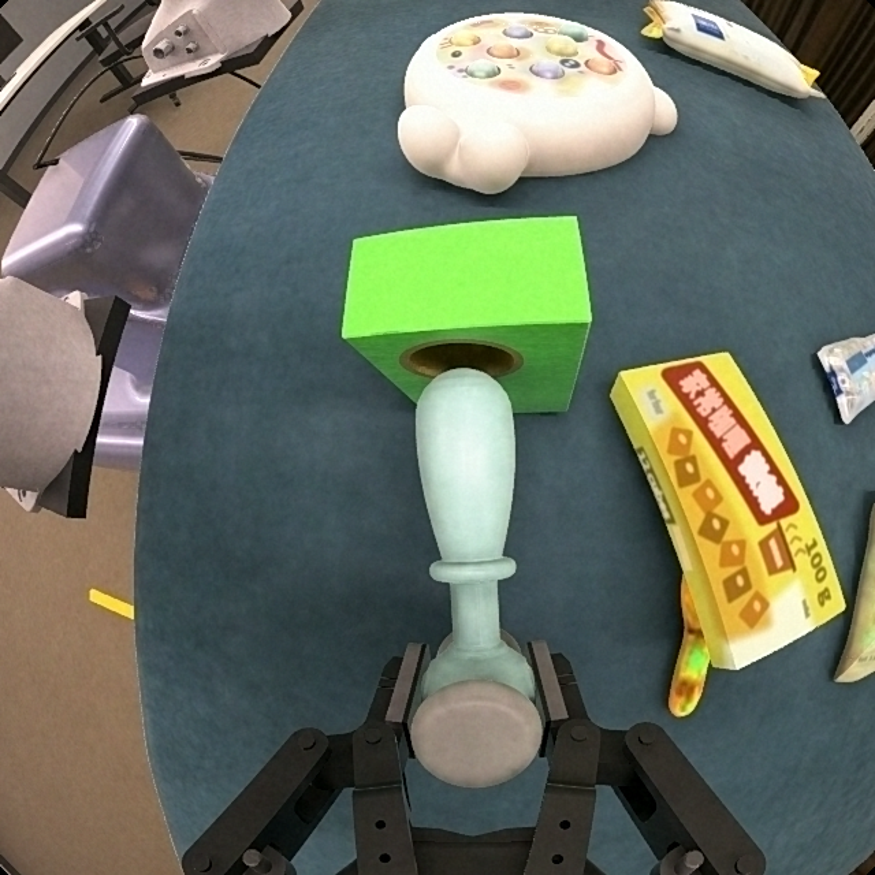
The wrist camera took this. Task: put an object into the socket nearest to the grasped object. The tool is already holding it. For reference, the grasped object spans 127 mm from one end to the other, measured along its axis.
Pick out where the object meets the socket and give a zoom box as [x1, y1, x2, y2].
[250, 250, 740, 740]
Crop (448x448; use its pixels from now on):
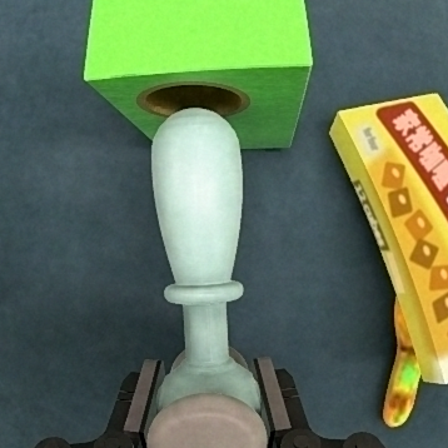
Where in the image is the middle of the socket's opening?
(193, 103)
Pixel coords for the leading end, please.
(192, 110)
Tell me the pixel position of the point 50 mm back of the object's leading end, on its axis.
(200, 246)
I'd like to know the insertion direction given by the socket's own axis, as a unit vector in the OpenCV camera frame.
[0.02, -0.98, 0.17]
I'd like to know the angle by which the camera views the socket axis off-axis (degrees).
70 degrees
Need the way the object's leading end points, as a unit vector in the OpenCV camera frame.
[-0.05, -0.98, 0.20]
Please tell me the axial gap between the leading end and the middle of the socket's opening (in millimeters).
2.7 mm
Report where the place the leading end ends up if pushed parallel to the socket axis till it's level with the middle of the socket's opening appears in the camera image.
(192, 103)
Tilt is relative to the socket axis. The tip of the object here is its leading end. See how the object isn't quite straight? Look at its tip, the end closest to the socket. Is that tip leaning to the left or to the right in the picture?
Left
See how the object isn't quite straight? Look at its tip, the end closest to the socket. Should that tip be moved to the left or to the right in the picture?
Right
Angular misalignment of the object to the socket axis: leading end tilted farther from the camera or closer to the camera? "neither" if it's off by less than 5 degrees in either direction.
neither
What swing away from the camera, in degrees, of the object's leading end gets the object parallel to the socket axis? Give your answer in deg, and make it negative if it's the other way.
-1
